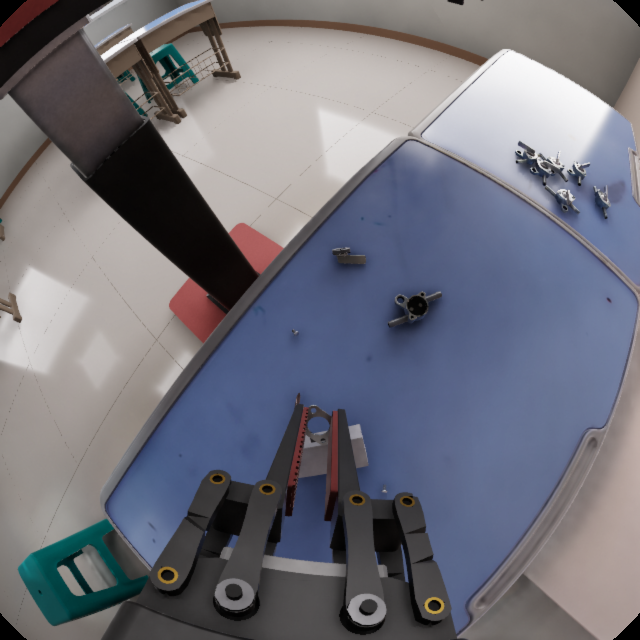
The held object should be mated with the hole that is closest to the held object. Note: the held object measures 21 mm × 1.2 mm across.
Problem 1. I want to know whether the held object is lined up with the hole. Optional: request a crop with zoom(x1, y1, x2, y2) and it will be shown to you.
zoom(260, 390, 360, 490)
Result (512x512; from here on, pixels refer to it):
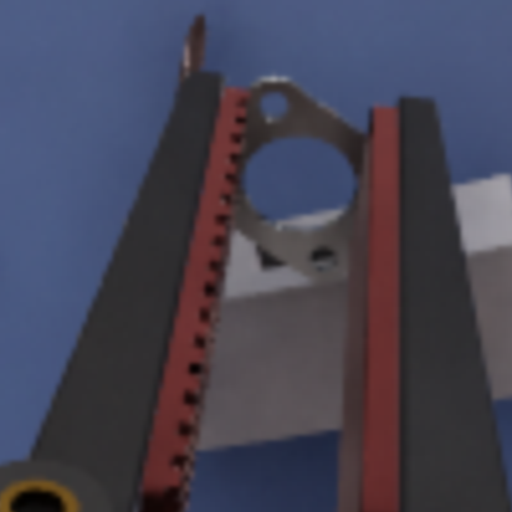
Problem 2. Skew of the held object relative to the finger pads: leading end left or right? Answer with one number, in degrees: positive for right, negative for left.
21.6
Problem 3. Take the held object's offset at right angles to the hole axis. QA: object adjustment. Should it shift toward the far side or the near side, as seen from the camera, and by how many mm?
Far side, 10.4 mm
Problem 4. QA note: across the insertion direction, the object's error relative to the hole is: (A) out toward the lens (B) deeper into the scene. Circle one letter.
A
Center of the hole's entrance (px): [347, 242]
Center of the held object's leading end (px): [330, 279]
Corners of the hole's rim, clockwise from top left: [253, 247], [442, 211], [445, 235], [251, 272]
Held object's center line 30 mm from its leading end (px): [266, 79]
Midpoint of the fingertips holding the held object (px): [300, 179]
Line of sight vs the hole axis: 56.8°
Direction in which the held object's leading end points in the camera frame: [0.26, 0.95, 0.18]
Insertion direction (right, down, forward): [0.23, 0.95, 0.19]
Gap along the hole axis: 1.9 mm
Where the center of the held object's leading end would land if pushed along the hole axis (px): [334, 291]
